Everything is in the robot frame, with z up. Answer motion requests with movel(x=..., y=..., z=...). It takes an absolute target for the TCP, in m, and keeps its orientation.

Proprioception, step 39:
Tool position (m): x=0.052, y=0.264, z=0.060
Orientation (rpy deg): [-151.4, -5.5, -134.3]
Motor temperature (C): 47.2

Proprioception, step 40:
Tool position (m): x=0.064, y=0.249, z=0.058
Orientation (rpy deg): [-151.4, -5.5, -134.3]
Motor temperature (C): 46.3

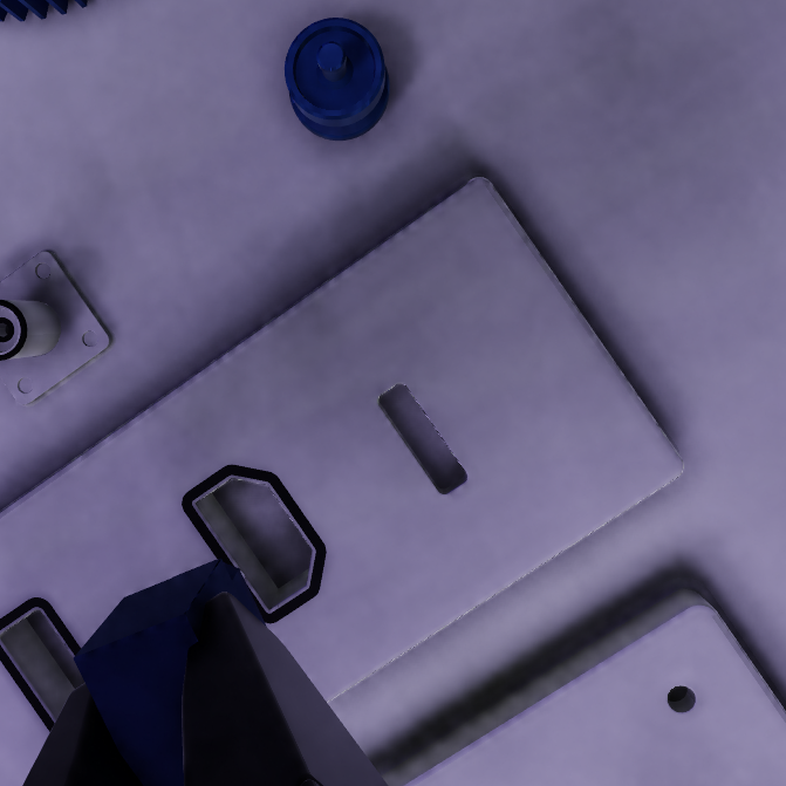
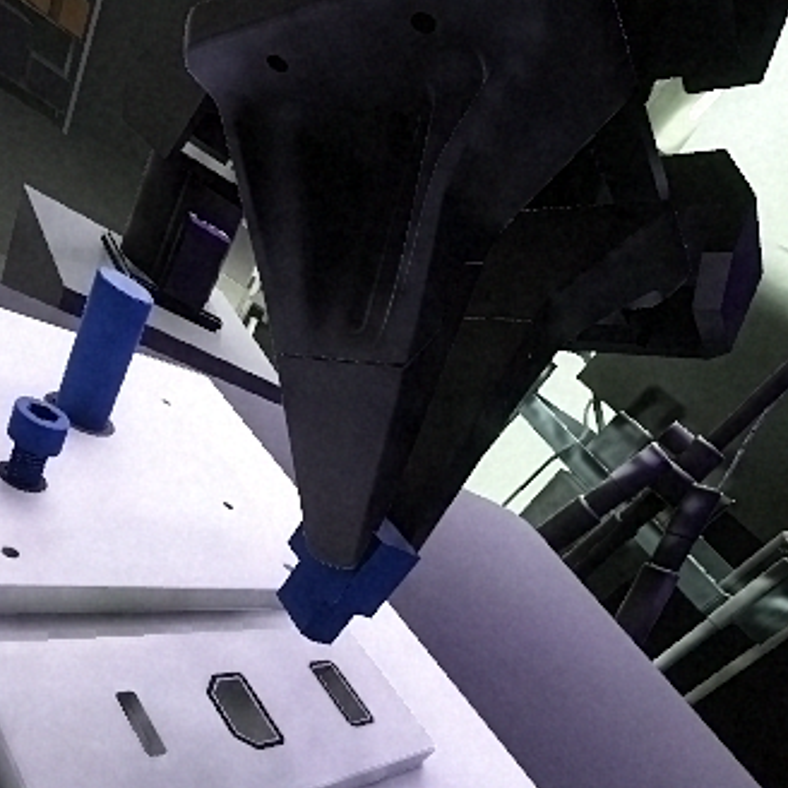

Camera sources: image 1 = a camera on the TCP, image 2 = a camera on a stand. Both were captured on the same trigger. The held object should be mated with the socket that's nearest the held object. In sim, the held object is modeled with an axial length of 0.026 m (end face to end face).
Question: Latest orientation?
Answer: [-151.4, -5.5, -134.3]
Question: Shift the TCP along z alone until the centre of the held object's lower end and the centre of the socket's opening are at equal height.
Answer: movel(x=0.064, y=0.249, z=0.031)
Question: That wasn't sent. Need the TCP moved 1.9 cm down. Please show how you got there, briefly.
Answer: Now at x=0.064, y=0.249, z=0.058
Move by x=0.000, y=0.000, z=-0.019
x: 0.064 + 0.000 = 0.064
y: 0.249 + 0.000 = 0.249
z: 0.058 - 0.019 = 0.039
Answer: movel(x=0.064, y=0.249, z=0.039)
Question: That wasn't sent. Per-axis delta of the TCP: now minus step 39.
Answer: x=0.012, y=-0.015, z=-0.002
